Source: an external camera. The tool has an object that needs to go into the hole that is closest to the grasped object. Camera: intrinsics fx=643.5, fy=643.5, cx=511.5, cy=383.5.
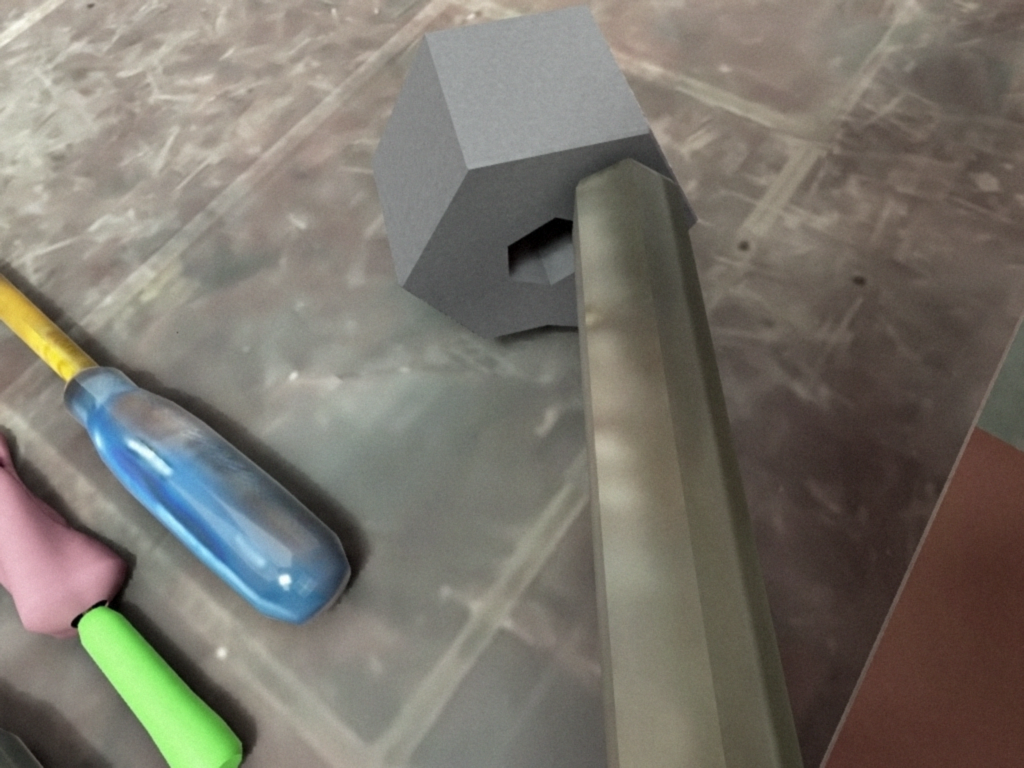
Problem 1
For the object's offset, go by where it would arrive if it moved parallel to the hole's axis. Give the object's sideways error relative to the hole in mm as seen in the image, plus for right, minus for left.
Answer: +17.1 mm
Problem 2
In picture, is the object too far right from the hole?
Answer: Yes
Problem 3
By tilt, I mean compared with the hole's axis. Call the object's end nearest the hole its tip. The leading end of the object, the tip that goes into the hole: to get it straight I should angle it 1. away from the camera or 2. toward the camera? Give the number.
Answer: 2
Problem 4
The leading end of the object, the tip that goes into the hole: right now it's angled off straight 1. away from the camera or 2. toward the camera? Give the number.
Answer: 1
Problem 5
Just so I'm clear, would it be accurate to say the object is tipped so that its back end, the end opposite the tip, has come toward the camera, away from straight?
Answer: Yes
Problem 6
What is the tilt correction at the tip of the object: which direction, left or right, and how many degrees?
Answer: Left, 11°
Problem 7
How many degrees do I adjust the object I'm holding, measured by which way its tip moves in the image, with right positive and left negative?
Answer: -11°
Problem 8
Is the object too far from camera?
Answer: No
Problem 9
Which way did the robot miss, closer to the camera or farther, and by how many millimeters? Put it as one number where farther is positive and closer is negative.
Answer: -11.4 mm
